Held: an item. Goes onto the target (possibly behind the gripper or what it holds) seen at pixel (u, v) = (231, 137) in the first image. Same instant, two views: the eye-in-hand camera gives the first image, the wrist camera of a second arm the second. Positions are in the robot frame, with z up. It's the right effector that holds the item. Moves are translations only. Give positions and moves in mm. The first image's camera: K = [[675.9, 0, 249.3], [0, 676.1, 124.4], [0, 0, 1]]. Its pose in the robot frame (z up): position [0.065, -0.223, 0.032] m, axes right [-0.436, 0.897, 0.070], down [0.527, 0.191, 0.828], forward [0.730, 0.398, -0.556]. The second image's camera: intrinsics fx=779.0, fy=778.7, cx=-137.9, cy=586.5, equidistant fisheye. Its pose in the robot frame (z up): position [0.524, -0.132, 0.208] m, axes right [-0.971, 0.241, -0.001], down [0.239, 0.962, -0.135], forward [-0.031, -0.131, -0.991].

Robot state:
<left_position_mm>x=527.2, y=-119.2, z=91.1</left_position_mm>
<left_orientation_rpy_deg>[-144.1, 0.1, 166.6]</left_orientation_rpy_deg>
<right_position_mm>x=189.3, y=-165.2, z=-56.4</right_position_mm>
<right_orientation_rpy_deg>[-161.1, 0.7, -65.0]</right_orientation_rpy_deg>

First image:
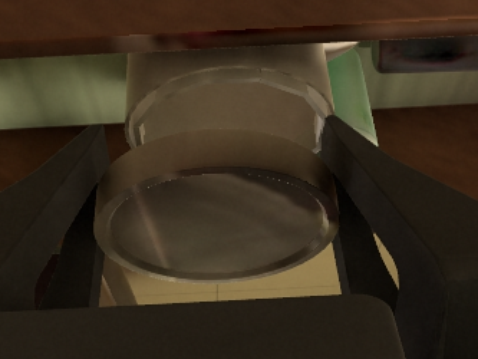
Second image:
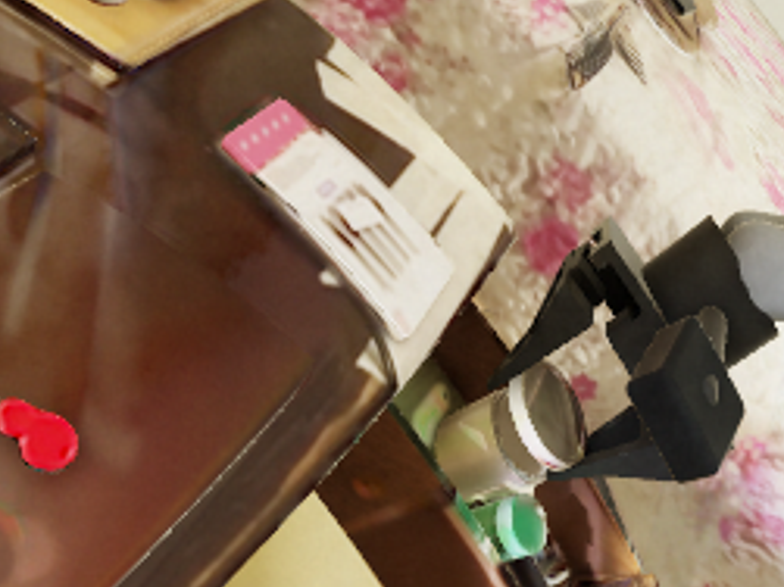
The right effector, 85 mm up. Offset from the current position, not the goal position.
x=0.0, y=0.0, z=85.0
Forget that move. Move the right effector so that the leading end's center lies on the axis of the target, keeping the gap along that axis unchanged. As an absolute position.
x=187.7, y=-161.4, z=-56.4
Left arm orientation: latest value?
[-144.1, 0.1, 166.6]
